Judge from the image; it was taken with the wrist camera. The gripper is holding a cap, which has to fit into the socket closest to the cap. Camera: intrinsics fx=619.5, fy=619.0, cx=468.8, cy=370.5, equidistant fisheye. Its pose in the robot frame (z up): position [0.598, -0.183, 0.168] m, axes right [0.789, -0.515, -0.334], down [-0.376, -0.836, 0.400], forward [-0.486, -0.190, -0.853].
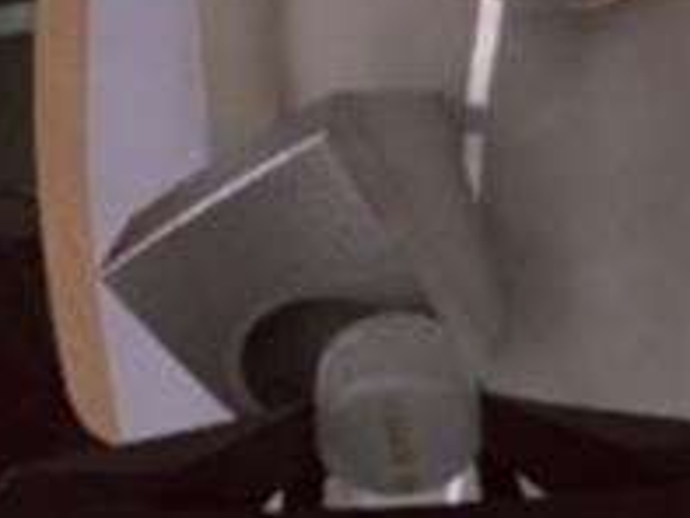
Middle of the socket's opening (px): (327, 369)
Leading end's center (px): (396, 377)
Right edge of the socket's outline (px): (417, 368)
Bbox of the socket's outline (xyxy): [239, 296, 417, 430]
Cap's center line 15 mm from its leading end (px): (398, 429)
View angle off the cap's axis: 39 degrees
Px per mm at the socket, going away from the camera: 3.7
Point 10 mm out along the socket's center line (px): (326, 405)
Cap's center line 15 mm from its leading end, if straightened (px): (400, 433)
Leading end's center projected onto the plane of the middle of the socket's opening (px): (395, 366)
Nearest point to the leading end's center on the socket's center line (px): (327, 381)

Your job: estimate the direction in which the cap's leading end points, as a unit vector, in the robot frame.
[-0.24, 0.43, -0.87]

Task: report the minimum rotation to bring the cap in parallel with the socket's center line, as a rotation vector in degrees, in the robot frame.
[4, -1, -2]

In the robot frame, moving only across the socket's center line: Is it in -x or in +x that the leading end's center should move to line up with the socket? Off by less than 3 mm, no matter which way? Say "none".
-x

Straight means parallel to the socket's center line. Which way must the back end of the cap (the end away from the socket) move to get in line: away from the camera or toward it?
Away from the camera

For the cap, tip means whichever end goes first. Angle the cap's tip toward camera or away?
toward
